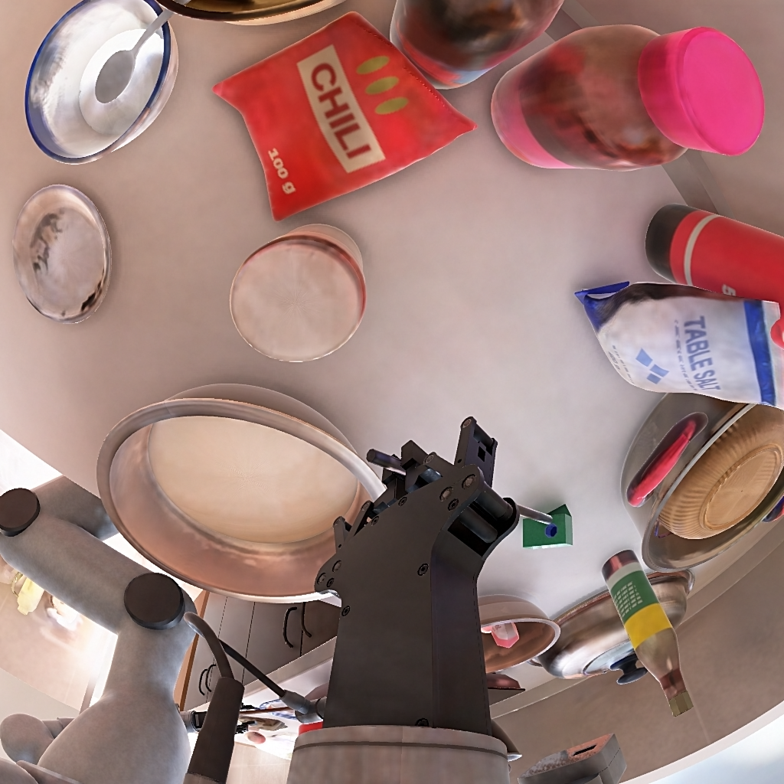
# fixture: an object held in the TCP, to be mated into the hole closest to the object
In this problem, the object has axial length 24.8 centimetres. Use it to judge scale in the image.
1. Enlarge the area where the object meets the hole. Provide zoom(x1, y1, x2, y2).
zoom(510, 460, 610, 560)
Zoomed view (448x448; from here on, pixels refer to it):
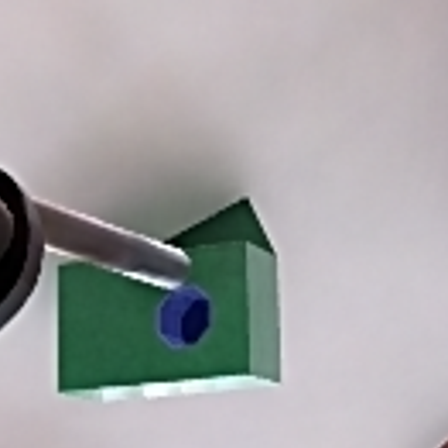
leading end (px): (175, 269)
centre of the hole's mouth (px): (184, 316)
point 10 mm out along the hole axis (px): (170, 311)
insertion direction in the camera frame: [0.63, 0.40, 0.66]
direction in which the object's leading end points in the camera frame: [0.64, 0.37, 0.67]
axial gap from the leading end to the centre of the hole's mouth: 15.3 mm
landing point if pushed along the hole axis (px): (196, 278)
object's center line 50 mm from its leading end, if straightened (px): (94, 233)

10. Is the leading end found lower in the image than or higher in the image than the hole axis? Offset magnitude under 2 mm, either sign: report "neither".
higher

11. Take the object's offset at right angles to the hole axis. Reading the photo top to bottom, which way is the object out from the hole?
Toward the top

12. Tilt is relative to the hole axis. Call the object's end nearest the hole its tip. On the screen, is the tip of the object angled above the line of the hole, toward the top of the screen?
Yes

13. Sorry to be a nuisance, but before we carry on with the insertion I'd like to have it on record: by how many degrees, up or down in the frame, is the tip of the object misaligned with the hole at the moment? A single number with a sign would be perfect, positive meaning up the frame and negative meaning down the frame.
+2°

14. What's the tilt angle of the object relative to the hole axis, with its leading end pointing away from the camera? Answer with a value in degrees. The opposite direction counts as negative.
0
